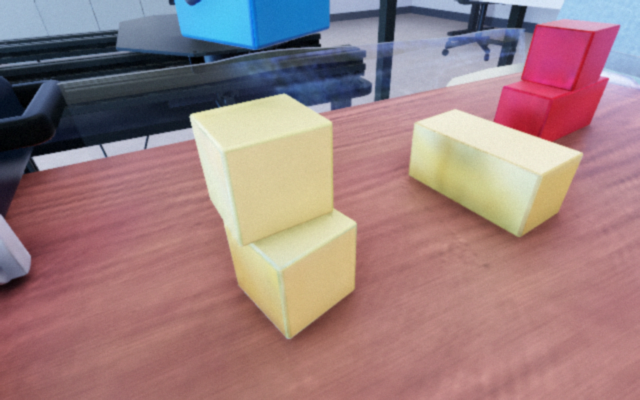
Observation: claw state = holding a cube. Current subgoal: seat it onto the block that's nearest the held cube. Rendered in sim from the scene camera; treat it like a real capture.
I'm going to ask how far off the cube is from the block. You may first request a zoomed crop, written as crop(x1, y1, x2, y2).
crop(150, 0, 390, 240)
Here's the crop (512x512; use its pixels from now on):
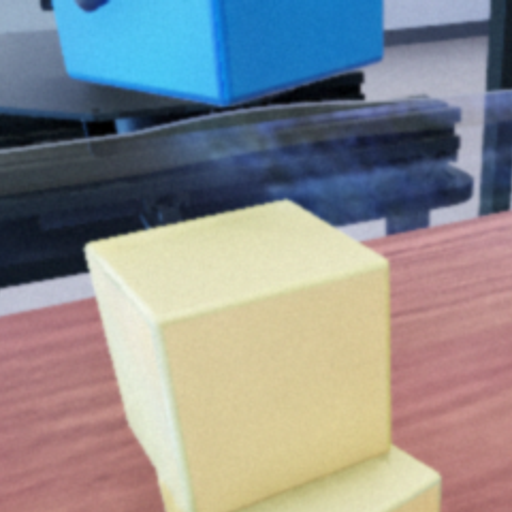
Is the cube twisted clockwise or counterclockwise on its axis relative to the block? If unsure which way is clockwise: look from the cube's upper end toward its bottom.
Counterclockwise
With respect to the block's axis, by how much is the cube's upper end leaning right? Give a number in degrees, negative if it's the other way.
0.7
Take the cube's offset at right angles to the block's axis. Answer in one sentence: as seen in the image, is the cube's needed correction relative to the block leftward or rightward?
Its needed correction is leftward.
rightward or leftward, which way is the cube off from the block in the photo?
rightward
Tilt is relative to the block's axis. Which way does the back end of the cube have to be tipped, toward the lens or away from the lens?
Away from the lens
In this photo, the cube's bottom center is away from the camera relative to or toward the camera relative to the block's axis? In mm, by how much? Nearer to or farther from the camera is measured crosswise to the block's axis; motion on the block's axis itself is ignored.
13.8 mm away
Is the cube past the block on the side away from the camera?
Yes
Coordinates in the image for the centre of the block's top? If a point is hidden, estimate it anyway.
(231, 249)
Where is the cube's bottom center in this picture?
(229, 70)
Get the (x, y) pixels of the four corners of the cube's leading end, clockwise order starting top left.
(63, 78), (231, 43), (386, 63), (226, 110)
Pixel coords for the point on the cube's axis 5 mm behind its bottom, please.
(224, 27)
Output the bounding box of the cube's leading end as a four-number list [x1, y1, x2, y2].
[63, 43, 386, 110]
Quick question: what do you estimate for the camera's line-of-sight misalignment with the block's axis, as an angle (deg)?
69.3
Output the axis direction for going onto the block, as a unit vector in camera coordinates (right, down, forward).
[0.03, 0.82, 0.57]
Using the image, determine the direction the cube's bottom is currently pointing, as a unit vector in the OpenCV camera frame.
[0.01, 0.81, 0.59]
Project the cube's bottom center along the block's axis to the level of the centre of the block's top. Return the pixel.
(246, 212)
